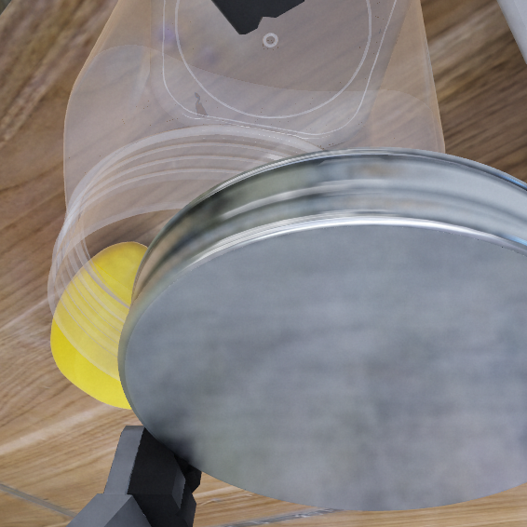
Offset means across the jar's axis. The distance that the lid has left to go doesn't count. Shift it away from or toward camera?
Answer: Away
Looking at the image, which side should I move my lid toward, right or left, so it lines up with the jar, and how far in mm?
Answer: Left, 25.9 mm
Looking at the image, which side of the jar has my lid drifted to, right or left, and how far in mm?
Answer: Right, 25.9 mm
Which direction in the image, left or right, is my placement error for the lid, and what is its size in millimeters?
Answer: Right, 25.9 mm
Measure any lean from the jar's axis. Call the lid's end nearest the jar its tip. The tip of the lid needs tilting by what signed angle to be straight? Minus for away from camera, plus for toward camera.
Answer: +5.7°
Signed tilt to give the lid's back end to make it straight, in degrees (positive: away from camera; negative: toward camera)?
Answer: +5.7°
